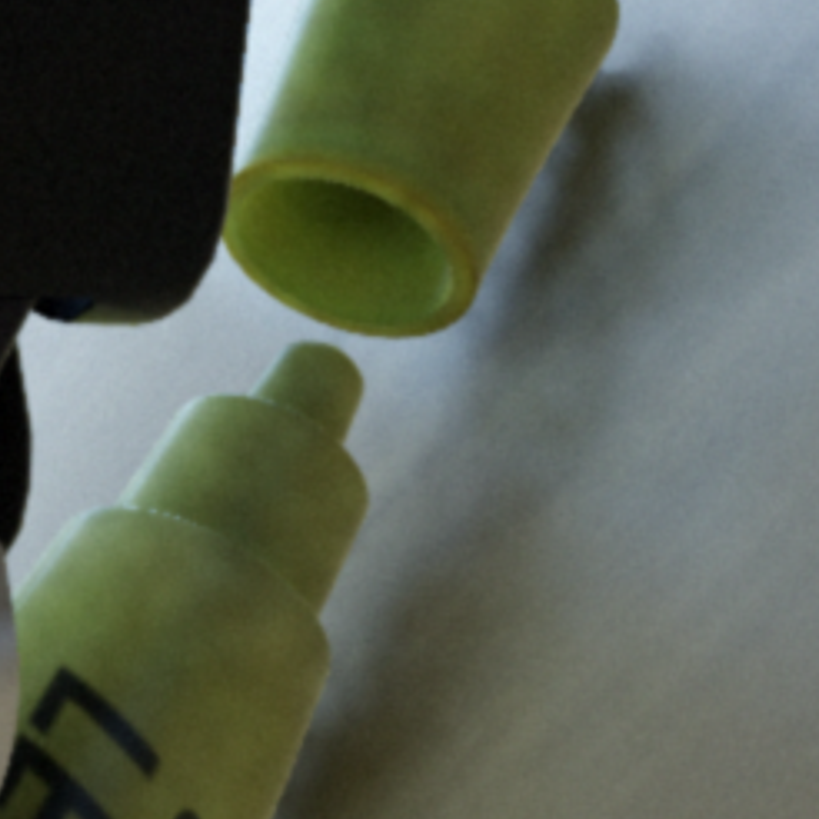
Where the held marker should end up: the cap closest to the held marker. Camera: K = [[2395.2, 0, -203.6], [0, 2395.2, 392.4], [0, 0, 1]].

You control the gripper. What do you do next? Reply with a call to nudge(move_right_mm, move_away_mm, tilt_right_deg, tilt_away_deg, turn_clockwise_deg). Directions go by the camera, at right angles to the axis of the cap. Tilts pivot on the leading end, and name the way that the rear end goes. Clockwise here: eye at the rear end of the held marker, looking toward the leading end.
nudge(-1.9, -0.9, 4, 3, 0)
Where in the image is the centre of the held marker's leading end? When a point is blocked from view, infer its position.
(337, 346)
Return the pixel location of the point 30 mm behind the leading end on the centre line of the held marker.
(100, 764)
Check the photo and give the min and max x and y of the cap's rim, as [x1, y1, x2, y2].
[237, 178, 450, 325]
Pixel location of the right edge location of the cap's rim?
(446, 298)
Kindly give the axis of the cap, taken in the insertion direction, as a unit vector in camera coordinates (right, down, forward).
[0.45, -0.78, 0.44]
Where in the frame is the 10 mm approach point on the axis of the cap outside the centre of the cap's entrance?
(279, 387)
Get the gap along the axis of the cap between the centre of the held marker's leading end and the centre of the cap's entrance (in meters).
0.005 m
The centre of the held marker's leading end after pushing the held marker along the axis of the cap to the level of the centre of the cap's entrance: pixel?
(369, 275)
